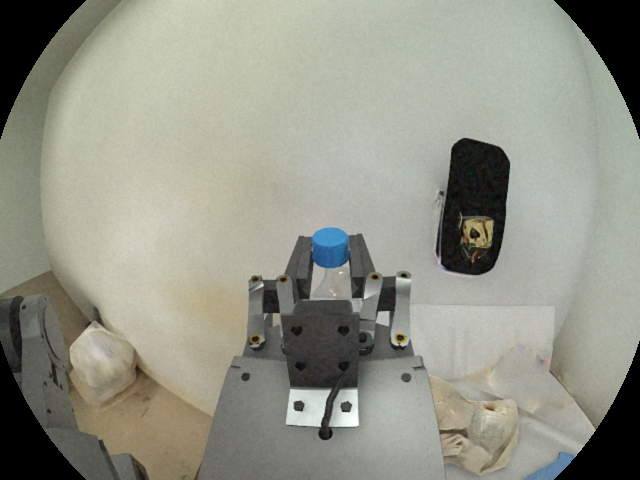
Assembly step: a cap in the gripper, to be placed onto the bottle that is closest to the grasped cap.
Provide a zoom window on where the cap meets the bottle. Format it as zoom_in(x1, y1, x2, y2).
zoom_in(280, 210, 380, 310)
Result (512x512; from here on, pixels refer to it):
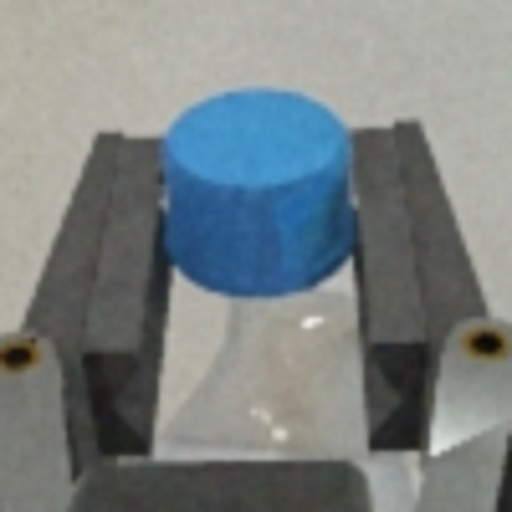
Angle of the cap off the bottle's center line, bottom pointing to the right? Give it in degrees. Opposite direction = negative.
6.6
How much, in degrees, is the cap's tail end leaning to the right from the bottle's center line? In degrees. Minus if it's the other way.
-6.6
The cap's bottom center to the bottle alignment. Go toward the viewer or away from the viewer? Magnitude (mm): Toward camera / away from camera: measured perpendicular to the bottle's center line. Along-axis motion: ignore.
Hard to tell from this view: somewhere between 12.0 mm toward and 1.0 mm toward. I'd look again from closer, or from another side.
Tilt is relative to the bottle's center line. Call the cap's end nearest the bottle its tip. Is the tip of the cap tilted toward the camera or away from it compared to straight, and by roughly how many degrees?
Away from the camera, 21.8°
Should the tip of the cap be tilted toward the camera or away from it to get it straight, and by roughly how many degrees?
Toward the camera, 21.8°
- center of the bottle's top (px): (306, 294)
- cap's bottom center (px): (260, 235)
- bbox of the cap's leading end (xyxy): [166, 179, 355, 298]
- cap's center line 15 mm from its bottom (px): (257, 164)
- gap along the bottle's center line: 7.5 mm
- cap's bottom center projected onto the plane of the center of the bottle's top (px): (256, 275)
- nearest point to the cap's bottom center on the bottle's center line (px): (311, 253)
